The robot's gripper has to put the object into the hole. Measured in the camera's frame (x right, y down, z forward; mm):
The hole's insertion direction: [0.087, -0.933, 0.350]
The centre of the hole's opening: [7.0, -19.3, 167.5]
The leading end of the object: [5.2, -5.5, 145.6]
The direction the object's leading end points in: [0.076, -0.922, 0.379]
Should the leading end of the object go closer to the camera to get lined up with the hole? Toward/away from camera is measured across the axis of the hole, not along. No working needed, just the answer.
No
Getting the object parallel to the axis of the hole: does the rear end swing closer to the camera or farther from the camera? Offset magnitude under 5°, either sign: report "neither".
neither
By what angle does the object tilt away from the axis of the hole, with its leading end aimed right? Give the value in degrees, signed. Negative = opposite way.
-1
